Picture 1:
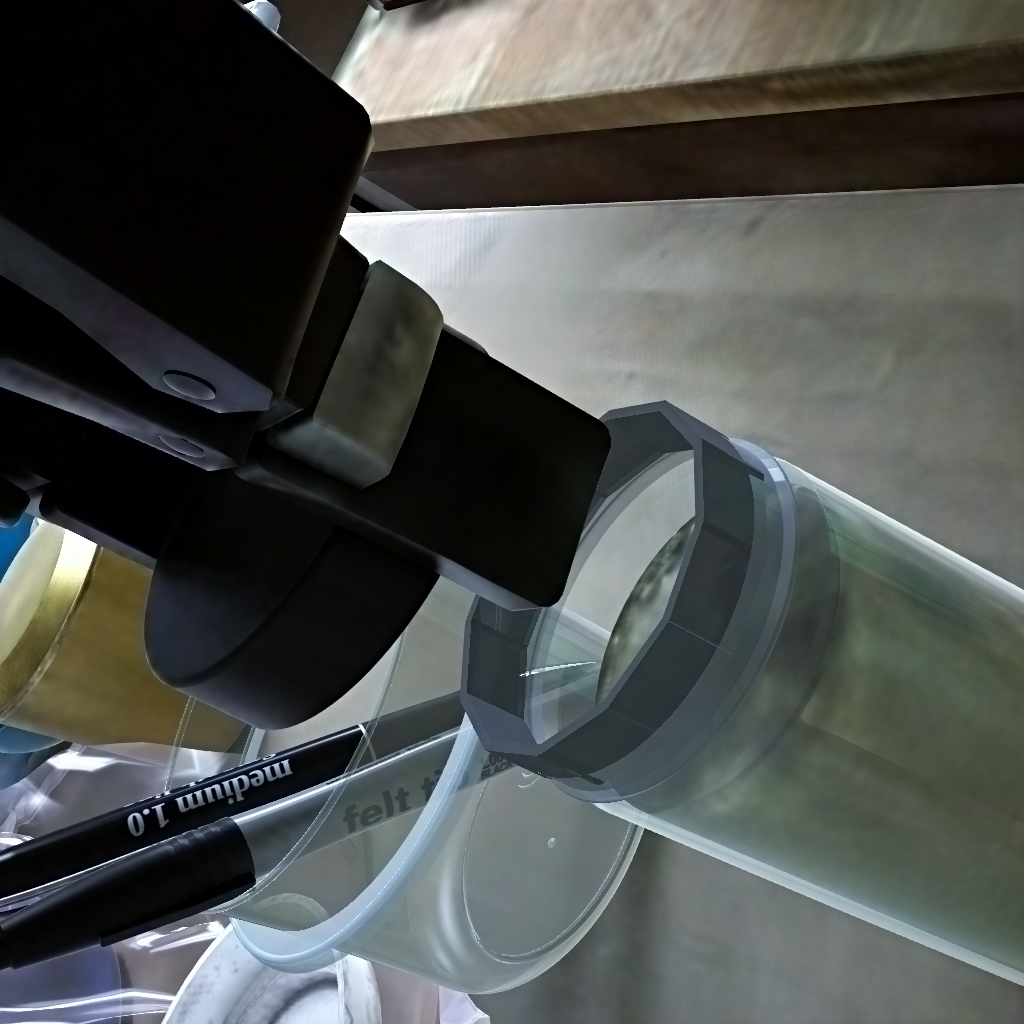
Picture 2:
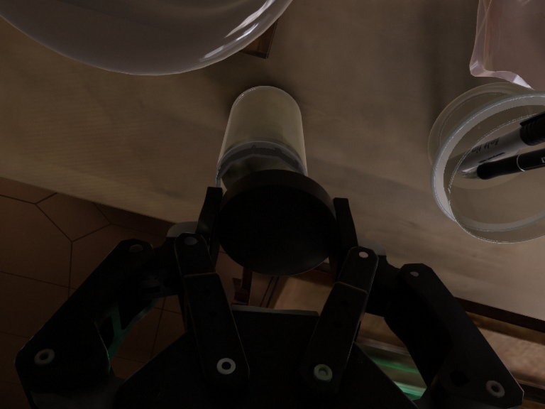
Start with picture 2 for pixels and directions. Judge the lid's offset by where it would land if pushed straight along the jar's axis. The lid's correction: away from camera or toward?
Away from the camera.

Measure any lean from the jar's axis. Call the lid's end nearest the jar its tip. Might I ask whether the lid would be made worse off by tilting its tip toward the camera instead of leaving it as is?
Yes

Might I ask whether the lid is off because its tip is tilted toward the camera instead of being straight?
Yes

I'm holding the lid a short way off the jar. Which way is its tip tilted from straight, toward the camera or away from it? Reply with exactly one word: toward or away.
toward

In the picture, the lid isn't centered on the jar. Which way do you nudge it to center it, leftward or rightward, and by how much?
Leftward, 8.9 mm
